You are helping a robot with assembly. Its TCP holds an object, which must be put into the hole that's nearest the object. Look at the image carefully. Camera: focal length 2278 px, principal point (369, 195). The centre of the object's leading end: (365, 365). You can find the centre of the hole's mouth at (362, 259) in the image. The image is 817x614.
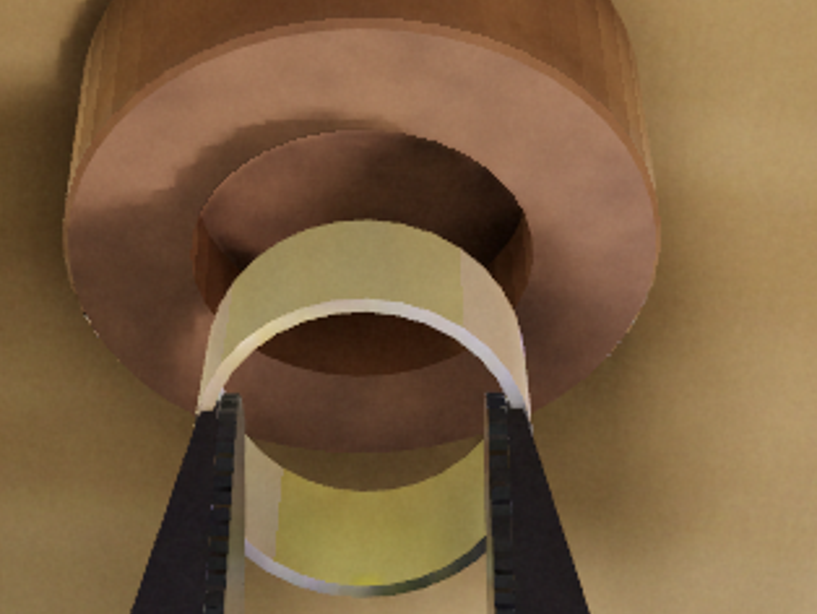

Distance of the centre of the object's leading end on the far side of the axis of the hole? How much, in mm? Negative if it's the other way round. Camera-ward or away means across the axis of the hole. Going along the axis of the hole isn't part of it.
0
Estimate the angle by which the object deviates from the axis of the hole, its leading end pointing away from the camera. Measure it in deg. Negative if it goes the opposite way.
19
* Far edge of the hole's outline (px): (362, 376)
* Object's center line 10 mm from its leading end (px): (363, 445)
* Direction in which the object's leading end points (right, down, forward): [0.01, -0.39, 0.92]
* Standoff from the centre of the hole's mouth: 10 mm
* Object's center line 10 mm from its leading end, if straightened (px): (366, 490)
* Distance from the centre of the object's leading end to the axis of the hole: 0 mm
